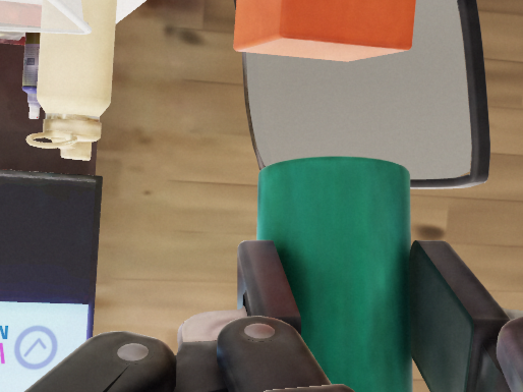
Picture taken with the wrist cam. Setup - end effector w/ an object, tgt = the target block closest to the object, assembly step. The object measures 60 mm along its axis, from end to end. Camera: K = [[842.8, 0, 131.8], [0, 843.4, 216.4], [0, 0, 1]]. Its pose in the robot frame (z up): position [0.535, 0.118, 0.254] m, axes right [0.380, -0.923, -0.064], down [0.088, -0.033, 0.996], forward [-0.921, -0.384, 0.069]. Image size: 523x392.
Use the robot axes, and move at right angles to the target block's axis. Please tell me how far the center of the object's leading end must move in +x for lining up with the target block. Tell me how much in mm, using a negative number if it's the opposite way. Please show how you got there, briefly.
Move right ≈ -5.2 mm, along [0.57, -0.82, 0.00]
Move away from the camera ≈ 12.3 mm, along [-0.82, -0.57, 0.00]
x: -5.2 × 0.57 + 12.3 × -0.82 = -13.0 mm
So: -13.0

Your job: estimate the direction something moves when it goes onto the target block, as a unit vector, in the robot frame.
[0.00, 0.00, -1.00]

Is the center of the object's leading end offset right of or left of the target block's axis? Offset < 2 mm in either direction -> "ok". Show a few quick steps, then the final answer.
Leading end at [332, 171], target block at [317, 51]
Gap along the axis ≈ 26.2 mm
Pushed straight on, it lands at [342, 44]
Its miss has a component of 24.8 px right
Scale that way ≈ 4.79 px/mm
Offset = 24.8 / 4.79 = 5.2 mm
So: right

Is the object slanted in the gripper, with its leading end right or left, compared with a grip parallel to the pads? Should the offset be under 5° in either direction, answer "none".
none

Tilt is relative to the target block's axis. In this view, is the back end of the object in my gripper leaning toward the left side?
No

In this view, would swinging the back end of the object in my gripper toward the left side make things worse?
No

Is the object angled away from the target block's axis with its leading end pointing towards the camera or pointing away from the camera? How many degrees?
away, 12°

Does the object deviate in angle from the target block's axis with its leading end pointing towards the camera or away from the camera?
away

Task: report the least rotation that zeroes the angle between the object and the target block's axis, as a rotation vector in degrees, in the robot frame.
[4, -12, 0]

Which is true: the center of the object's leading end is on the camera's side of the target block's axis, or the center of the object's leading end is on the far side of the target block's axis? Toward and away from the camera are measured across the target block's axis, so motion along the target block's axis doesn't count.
camera's side

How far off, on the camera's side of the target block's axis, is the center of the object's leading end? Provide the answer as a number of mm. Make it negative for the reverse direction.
12.3

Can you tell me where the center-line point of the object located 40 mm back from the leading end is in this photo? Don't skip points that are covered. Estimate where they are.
[331, 366]

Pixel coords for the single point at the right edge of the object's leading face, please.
[409, 171]

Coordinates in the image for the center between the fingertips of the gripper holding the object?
[336, 284]

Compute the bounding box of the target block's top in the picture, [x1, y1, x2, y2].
[231, 36, 413, 63]

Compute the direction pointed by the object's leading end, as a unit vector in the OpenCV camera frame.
[0.04, -0.99, 0.16]

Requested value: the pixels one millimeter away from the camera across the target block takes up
0.6
